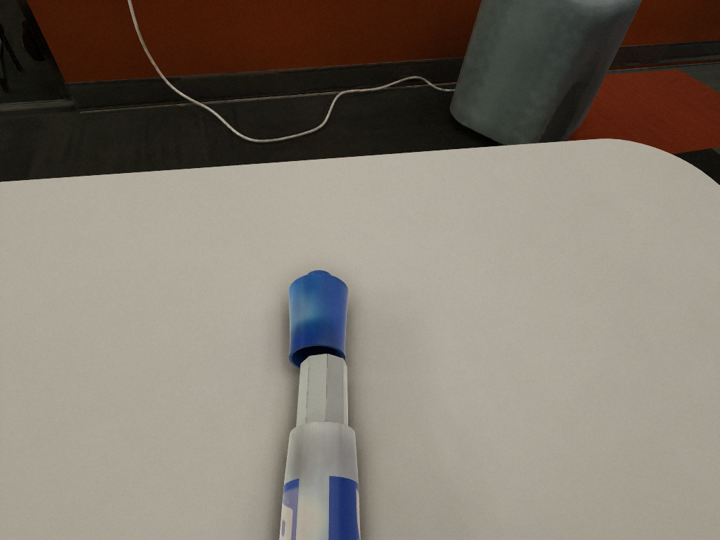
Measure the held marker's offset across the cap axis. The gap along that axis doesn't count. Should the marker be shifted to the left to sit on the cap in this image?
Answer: Yes
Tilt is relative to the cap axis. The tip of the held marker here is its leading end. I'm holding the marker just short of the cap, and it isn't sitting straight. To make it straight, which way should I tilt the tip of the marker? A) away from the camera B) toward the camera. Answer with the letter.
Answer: B
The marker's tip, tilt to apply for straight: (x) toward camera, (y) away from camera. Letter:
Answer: x
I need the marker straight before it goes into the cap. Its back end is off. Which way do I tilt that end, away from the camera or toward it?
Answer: Away from the camera.
